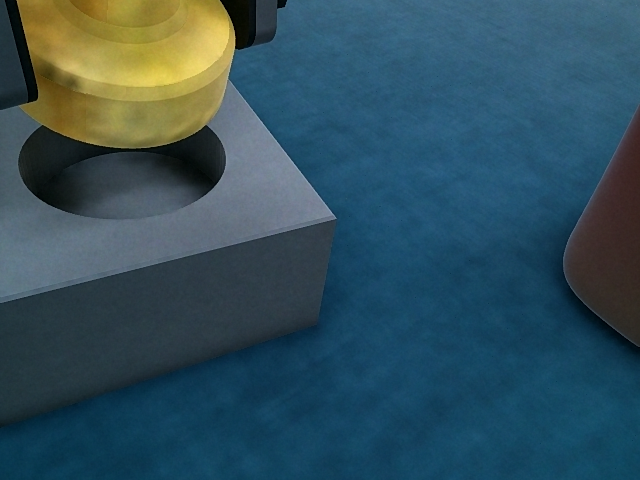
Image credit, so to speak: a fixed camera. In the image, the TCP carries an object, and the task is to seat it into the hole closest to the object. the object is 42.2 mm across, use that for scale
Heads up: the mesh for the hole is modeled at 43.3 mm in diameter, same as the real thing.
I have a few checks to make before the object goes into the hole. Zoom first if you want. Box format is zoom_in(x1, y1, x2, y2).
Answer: zoom_in(0, 0, 340, 340)
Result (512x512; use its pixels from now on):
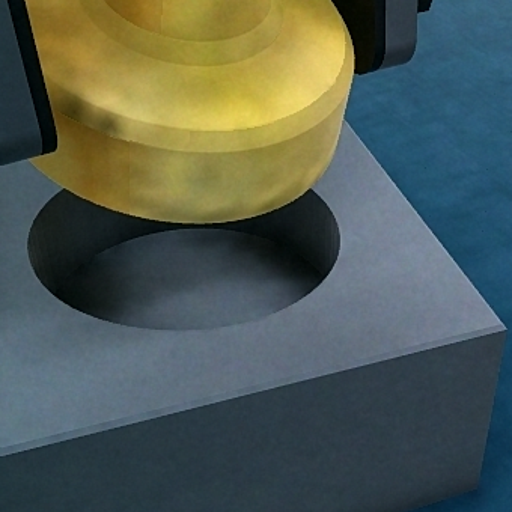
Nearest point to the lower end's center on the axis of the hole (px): (178, 104)
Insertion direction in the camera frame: [-0.12, 0.74, 0.67]
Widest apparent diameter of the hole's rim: 312 px
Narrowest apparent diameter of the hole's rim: 176 px
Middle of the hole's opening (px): (190, 232)
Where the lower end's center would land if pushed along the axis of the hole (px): (189, 233)
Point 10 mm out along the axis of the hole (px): (184, 172)
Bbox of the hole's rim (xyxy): [28, 153, 339, 330]
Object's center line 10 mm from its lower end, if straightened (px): (170, 30)
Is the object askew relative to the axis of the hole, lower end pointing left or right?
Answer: Left
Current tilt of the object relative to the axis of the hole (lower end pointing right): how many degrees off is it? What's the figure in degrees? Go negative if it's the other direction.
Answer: -7
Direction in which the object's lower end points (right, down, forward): [-0.30, 0.53, 0.79]
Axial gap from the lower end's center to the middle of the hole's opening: 20.3 mm
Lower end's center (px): (177, 104)
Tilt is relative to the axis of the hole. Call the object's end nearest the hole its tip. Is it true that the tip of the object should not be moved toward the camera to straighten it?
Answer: No
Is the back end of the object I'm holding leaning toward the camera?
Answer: Yes.
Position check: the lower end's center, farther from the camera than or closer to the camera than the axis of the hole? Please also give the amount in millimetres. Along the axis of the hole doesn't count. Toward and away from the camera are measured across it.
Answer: 0.3 mm closer
